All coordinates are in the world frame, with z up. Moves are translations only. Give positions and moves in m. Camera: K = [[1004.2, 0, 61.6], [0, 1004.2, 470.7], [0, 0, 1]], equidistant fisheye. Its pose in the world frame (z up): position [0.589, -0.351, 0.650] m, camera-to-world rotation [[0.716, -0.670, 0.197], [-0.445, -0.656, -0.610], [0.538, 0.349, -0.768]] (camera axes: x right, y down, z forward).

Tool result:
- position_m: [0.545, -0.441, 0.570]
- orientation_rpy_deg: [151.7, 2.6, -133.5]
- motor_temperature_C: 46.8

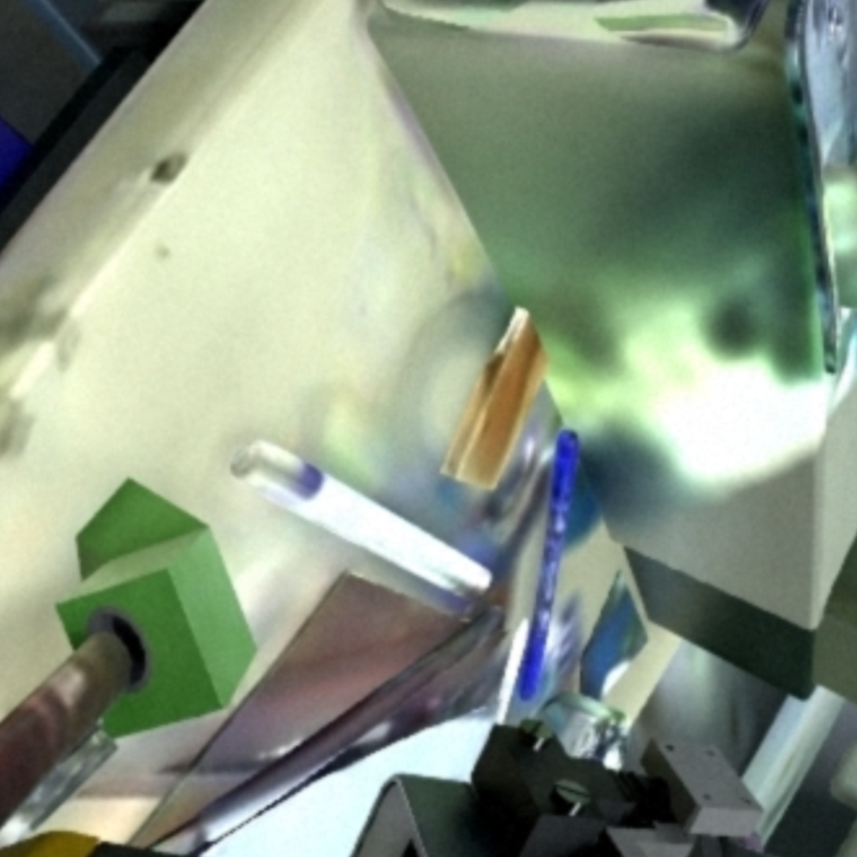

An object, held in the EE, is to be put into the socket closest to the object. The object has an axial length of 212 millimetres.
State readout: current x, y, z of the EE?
[0.545, -0.441, 0.570]
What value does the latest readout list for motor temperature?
46.8 C
